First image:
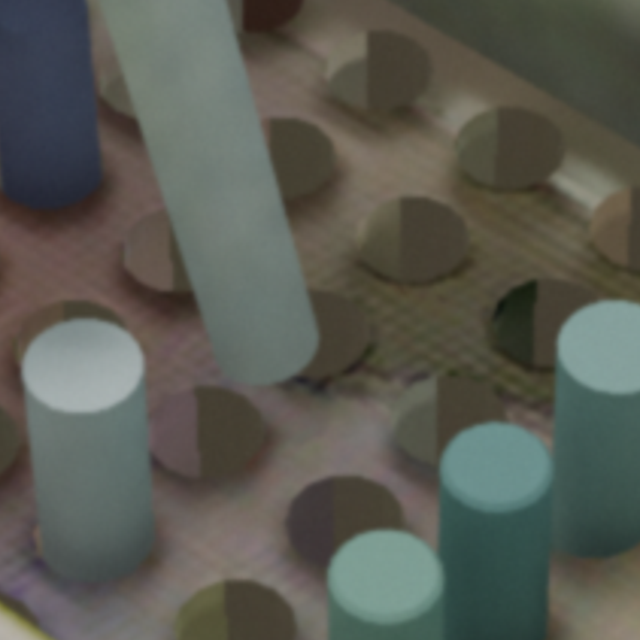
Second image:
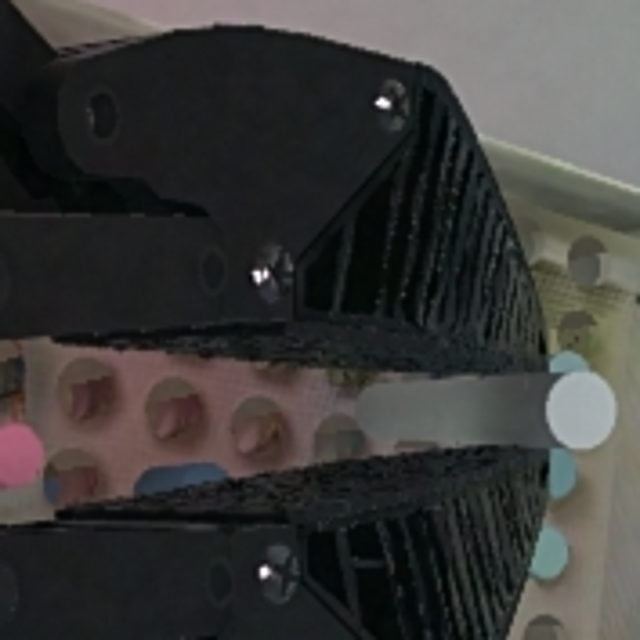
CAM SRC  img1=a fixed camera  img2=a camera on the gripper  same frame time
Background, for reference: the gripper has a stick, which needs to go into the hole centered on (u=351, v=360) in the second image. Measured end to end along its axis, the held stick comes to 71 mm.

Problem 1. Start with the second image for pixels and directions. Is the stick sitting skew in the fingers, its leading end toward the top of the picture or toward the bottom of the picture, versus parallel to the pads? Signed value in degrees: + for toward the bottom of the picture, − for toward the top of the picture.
0
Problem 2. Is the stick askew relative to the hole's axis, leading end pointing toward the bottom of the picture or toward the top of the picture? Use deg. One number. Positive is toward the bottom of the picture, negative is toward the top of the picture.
-2
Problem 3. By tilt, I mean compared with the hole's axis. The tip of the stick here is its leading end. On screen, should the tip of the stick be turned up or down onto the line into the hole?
down
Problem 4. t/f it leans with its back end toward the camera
true
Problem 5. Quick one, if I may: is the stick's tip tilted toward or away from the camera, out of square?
Away
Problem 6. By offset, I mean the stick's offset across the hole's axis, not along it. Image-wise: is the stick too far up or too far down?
Too far down
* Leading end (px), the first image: [268, 348]
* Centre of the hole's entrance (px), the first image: [311, 333]
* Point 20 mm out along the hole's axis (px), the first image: [308, 158]
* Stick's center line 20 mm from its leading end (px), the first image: [213, 166]
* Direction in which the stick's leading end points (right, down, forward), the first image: [0.16, 0.68, 0.72]
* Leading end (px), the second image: [378, 410]
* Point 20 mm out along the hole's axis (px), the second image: [415, 347]
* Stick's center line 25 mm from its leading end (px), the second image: [437, 410]
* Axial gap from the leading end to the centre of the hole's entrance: 7.0 mm
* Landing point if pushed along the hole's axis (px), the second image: [356, 413]
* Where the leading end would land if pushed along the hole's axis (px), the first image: [270, 407]
